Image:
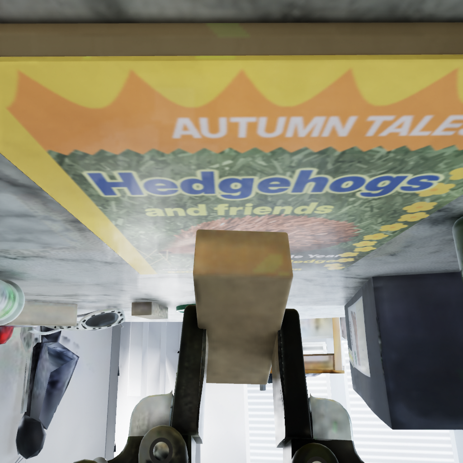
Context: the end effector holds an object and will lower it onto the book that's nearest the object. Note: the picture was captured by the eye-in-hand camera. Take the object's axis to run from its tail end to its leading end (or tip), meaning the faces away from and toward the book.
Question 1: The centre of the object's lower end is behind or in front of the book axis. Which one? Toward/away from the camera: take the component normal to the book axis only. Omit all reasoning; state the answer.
In front

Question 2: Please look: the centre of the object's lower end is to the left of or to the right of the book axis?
Left

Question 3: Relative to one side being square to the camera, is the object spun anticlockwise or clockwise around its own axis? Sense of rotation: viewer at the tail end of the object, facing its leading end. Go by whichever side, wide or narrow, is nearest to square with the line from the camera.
Clockwise

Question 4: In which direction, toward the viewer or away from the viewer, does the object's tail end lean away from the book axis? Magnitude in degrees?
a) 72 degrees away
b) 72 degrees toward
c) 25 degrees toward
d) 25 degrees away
c

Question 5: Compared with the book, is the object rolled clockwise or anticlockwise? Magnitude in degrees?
0 degrees

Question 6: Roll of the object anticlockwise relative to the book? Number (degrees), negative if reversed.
0

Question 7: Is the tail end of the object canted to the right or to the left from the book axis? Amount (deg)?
Left, 1 degree

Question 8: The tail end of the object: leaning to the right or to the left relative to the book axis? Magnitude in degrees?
Left, 1 degree
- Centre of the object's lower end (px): [237, 300]
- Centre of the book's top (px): [252, 228]
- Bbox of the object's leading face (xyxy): [196, 227, 288, 348]
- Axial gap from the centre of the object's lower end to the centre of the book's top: 30.0 mm
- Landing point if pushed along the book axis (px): [235, 218]
